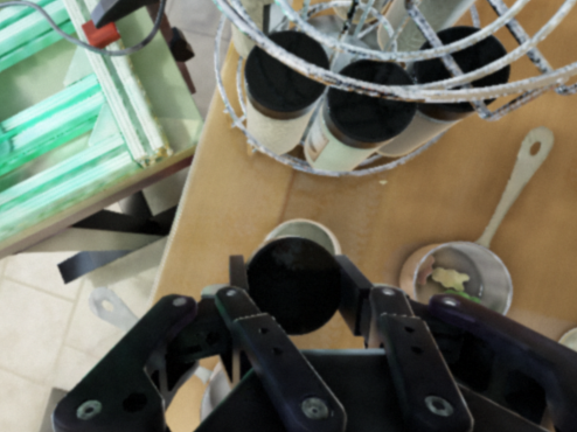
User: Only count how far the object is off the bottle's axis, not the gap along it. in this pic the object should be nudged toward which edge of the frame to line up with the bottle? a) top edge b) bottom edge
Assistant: a
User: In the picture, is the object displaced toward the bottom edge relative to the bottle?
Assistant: Yes
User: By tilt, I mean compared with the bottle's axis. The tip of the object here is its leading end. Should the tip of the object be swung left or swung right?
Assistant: It should be swung right.
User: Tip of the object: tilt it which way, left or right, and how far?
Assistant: 6° to the right
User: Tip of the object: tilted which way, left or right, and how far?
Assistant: 6° to the left
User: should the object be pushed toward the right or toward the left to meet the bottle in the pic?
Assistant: toward the right
